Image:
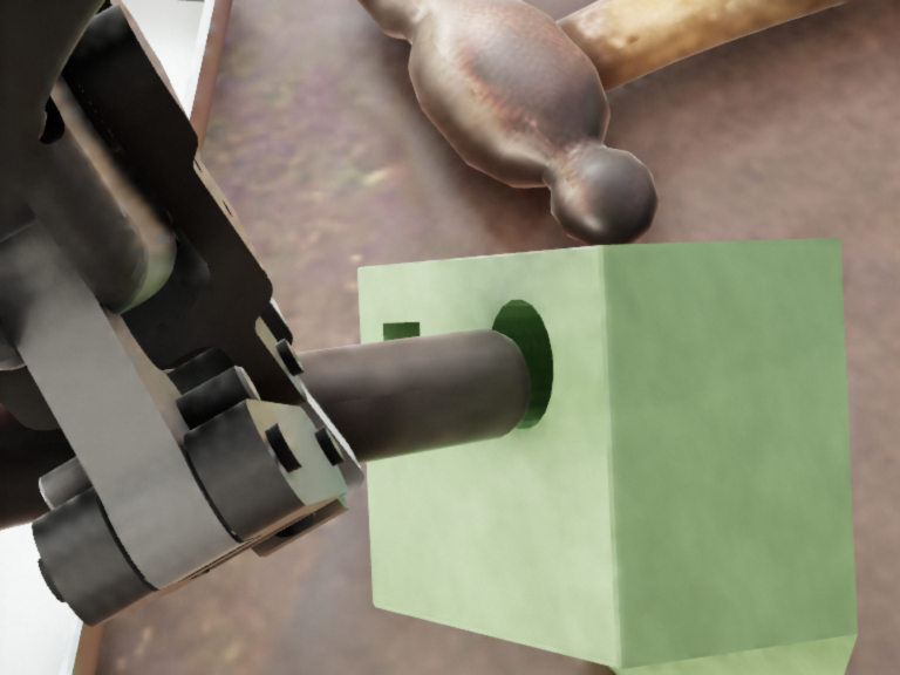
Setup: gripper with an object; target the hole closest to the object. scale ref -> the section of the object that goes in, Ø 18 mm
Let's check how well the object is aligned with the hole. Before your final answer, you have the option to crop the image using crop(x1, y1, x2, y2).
crop(280, 190, 630, 540)
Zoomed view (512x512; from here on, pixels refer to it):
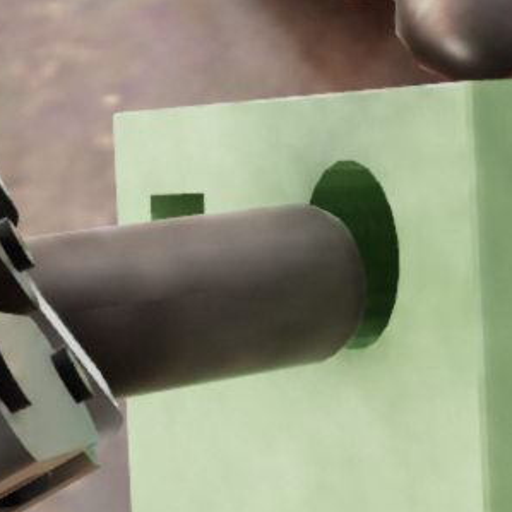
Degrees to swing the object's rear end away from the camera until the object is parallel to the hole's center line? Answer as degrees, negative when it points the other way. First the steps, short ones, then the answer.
Leading end at [329, 278]
30 mm back along its center line: [89, 316]
If it were straight, that would be at [83, 295]
The difference has a component of 4.3 px closer to the camera
At about 3.97 px/mm, that's 4.3 / 3.97 = 1.1 mm
Its rear end leans asin(1.1 / 30) = 2° that way, so its leading end points farther from the camera
Answer: 2
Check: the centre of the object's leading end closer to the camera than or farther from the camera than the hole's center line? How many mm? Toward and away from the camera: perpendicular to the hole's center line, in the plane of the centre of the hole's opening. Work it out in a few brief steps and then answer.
Leading end at [329, 278], hole at [350, 255]
Gap along the axis ≈ 0.9 mm
Pushed straight in, it lands at [336, 278]
Its miss has a component of 15.2 px farther from the camera
Scale that way ≈ 4.51 px/mm
Offset = 15.2 / 4.51 = 3.4 mm
Answer: farther, 3.4 mm
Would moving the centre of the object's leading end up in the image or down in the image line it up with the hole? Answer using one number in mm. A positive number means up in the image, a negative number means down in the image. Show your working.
Leading end at [329, 278], hole at [350, 255]
Gap along the axis ≈ 0.9 mm
Pushed straight in, it lands at [336, 278]
Its miss has a component of 22.1 px down in the image
Scale that way ≈ 9.07 px/mm
Offset = 22.1 / 9.07 = 2.4 mm
Answer: 2.4
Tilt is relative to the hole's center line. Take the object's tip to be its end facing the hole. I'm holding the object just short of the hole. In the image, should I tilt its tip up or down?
Down
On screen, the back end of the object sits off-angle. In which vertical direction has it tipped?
Down
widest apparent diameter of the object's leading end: 147 px
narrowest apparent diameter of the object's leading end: 76 px
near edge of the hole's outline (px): [399, 251]
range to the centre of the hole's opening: 32.3 cm
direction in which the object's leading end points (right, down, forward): [0.86, -0.12, 0.50]
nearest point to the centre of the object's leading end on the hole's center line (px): [343, 255]
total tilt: 5°
